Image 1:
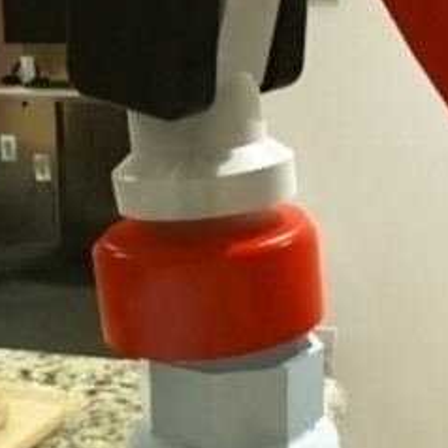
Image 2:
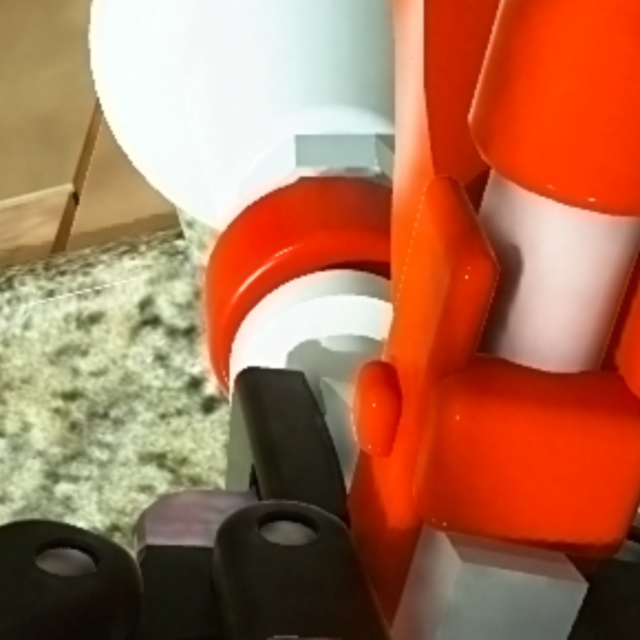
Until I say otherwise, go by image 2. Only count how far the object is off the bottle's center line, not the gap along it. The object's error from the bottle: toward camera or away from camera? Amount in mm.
Away from camera, 3.2 mm.
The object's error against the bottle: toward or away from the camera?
Away
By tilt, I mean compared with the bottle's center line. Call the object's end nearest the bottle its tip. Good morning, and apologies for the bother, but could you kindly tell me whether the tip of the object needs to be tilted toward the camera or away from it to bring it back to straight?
Away
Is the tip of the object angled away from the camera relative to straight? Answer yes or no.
no
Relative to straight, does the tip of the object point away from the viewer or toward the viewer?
toward
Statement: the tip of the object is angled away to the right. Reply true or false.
false
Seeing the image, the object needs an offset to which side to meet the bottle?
The right
